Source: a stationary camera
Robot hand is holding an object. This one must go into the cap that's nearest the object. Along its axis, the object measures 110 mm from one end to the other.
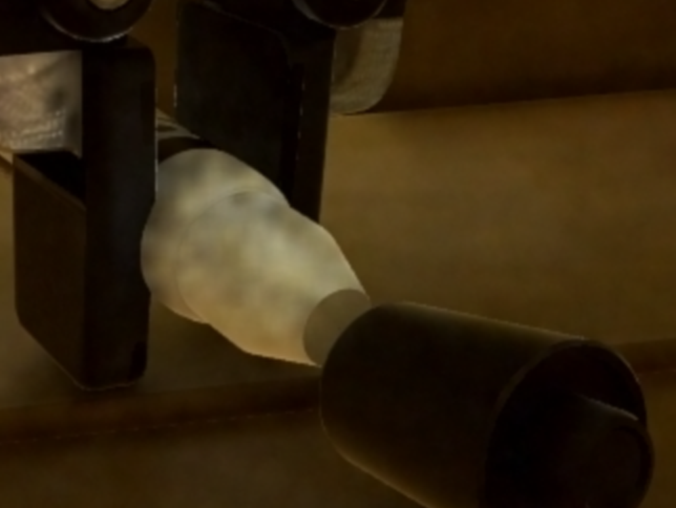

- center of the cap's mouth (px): [387, 384]
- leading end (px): [339, 328]
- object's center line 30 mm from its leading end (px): [184, 220]
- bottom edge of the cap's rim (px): [359, 461]
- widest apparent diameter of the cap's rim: 163 px
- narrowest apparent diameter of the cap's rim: 123 px
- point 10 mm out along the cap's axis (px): [321, 359]
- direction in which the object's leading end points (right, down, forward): [0.51, 0.33, -0.79]
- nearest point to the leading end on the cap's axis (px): [335, 364]

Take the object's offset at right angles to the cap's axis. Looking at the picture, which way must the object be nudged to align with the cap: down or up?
Down

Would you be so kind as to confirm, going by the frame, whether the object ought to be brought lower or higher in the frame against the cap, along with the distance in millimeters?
Lower, 3.3 mm

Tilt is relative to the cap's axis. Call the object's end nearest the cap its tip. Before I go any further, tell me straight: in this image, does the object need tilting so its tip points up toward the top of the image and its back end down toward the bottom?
Yes
